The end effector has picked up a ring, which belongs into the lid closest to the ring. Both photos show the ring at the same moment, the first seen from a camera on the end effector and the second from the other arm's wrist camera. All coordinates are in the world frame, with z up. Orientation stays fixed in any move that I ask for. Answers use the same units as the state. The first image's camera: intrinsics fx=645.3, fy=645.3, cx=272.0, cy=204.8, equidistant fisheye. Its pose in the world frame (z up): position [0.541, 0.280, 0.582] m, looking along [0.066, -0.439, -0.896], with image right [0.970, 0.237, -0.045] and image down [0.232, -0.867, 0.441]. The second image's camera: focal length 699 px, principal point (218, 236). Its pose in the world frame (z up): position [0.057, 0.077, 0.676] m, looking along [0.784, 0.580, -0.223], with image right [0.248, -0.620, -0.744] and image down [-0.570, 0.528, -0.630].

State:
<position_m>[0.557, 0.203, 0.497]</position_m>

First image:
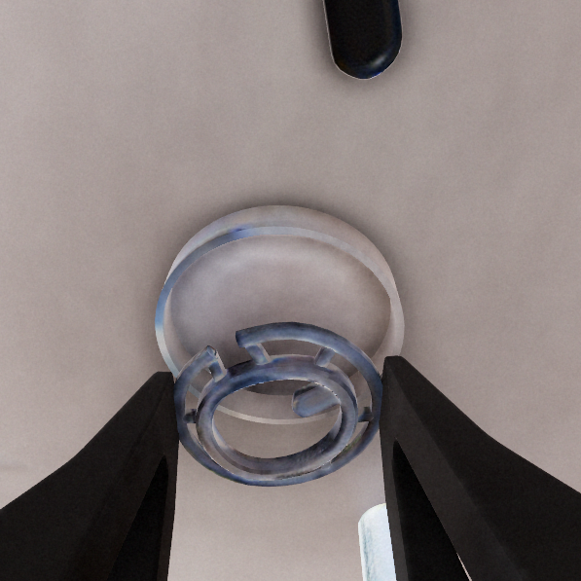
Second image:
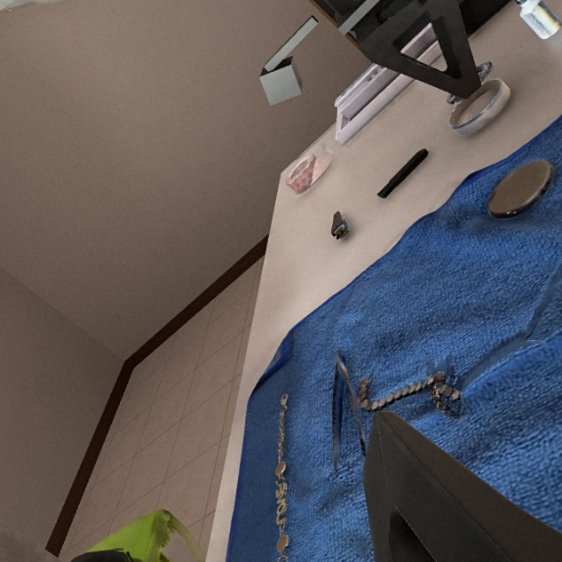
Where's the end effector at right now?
[0.557, 0.203, 0.497]
